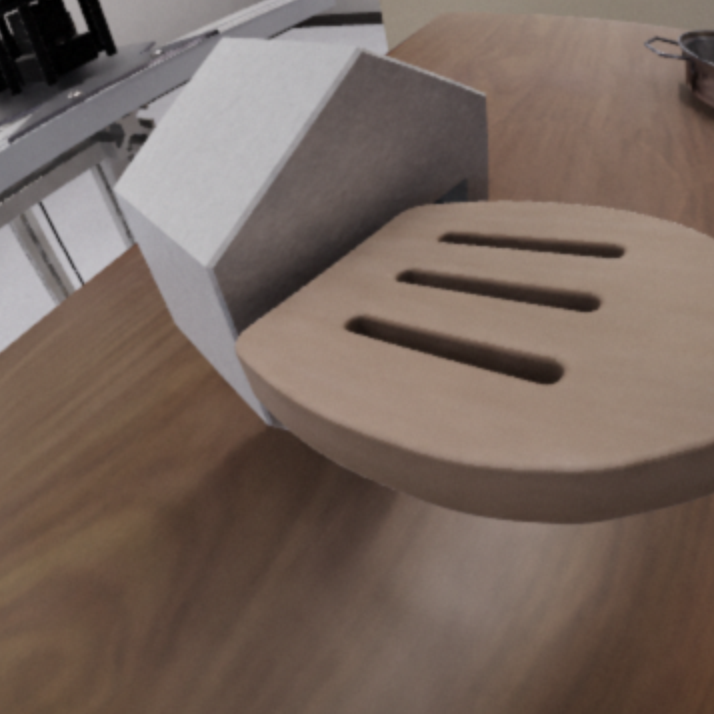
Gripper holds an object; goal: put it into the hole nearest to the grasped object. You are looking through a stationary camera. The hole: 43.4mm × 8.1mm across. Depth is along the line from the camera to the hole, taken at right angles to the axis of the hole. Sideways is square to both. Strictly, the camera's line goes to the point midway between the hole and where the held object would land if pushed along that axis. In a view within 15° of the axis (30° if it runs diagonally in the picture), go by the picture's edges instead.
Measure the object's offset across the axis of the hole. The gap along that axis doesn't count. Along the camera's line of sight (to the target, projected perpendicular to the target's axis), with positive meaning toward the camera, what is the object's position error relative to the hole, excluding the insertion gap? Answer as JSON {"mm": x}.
{"mm": 14}
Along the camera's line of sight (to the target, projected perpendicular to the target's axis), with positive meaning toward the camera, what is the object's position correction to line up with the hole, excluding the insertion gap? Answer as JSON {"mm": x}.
{"mm": -14}
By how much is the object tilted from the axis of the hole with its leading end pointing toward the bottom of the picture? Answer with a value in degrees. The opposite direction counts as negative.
15
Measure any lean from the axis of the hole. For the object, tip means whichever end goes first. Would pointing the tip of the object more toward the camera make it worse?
No
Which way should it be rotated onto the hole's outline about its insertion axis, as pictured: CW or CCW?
CCW
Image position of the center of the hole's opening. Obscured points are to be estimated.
[392, 255]
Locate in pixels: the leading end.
[338, 285]
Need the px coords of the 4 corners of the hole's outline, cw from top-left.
[284, 311], [467, 176], [467, 213], [294, 348]
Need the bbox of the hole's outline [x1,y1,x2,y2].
[284, 176, 467, 348]
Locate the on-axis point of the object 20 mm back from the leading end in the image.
[465, 310]
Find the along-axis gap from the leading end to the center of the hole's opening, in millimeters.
5 mm
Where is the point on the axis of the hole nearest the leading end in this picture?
[413, 266]
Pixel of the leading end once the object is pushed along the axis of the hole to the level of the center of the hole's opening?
[317, 271]
